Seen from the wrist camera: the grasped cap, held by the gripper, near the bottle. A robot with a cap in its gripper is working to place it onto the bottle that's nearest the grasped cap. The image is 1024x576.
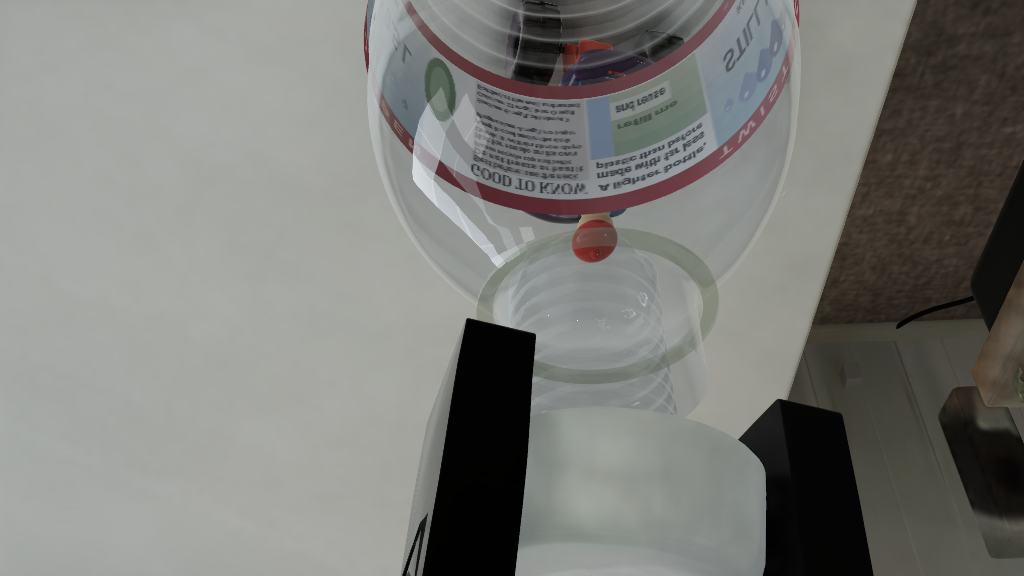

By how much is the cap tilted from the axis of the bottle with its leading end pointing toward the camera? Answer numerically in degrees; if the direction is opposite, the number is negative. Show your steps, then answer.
If it were straight, the cap would be seen about 61° from end-on
It's seen about 68° from end-on
Its rear end leans 68 - 61 = 7° away from the camera, so its leading end points toward the camera
Answer: 7

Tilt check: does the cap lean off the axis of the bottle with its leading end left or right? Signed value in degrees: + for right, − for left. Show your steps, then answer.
Leading end at x=622, y=465
10 mm back along its center line: x=616, y=562
If it were straight, that would be at x=631, y=558
The difference has a component of 15.1 px left
At about 10.41 px/mm, that's 15.1 / 10.41 = 1.5 mm
Its rear end leans asin(1.5 / 10) = 9° that way, so its leading end points right
Answer: 9

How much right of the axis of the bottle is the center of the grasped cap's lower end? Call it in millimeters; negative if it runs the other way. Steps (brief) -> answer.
Leading end at x=622, y=465, bottle at x=603, y=389
Gap along the axis ≈ 8.0 mm
Pushed straight on, it lands at x=616, y=400
Its miss has a component of 12.2 px right
Scale that way ≈ 9.27 px/mm
Offset = 12.2 / 9.27 = 1.3 mm
Answer: 1.3

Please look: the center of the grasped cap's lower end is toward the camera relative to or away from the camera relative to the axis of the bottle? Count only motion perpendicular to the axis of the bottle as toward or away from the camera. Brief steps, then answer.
Leading end at x=622, y=465, bottle at x=603, y=389
Gap along the axis ≈ 8.0 mm
Pushed straight on, it lands at x=616, y=400
Its miss has a component of 11.4 px away from the camera
Scale that way ≈ 5.11 px/mm
Offset = 11.4 / 5.11 = 2.2 mm
Answer: away
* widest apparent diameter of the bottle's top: 210 px
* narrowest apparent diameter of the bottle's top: 117 px
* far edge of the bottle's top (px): x=608, y=443
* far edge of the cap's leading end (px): x=627, y=512
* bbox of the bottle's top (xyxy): [500, 326, 709, 442]
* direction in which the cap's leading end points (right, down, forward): [0.13, -0.83, 0.54]
